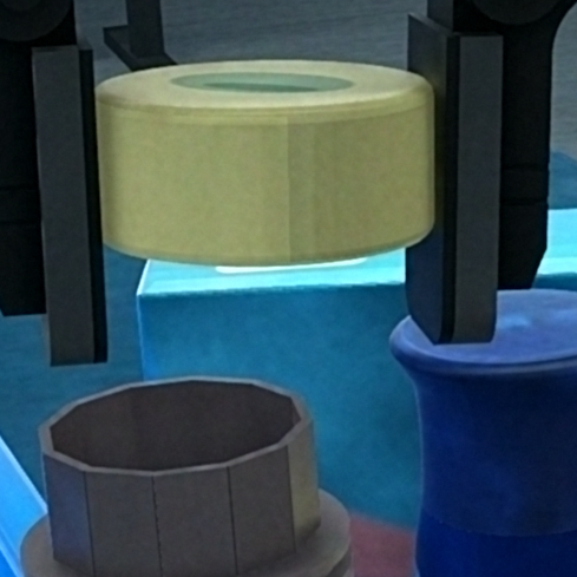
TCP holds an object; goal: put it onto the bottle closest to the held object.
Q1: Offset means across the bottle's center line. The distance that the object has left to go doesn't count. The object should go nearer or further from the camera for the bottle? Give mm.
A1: Further, 8 mm.

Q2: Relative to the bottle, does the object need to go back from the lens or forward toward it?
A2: Back from the lens, 8 mm.
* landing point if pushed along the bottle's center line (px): (280, 437)

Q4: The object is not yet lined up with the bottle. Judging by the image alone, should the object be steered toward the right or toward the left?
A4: Toward the left

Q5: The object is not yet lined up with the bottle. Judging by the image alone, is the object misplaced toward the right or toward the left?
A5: Toward the right
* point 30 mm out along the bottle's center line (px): (152, 191)
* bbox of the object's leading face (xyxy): [95, 199, 434, 270]

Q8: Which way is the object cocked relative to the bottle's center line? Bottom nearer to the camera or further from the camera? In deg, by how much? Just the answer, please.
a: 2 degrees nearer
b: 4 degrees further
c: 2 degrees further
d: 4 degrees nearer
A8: d

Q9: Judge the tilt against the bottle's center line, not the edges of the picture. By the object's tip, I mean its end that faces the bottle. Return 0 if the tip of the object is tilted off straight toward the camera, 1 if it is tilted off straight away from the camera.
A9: 0
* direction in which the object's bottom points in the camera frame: [0.02, 0.98, 0.22]
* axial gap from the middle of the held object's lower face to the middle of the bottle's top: 26 mm
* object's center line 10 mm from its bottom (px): (263, 149)
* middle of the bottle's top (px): (174, 423)
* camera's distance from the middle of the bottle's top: 30.6 cm
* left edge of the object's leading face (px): (94, 237)

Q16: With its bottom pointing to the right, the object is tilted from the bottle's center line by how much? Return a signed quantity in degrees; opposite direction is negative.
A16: -3

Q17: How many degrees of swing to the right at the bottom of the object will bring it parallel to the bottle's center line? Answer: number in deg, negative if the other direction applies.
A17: 3
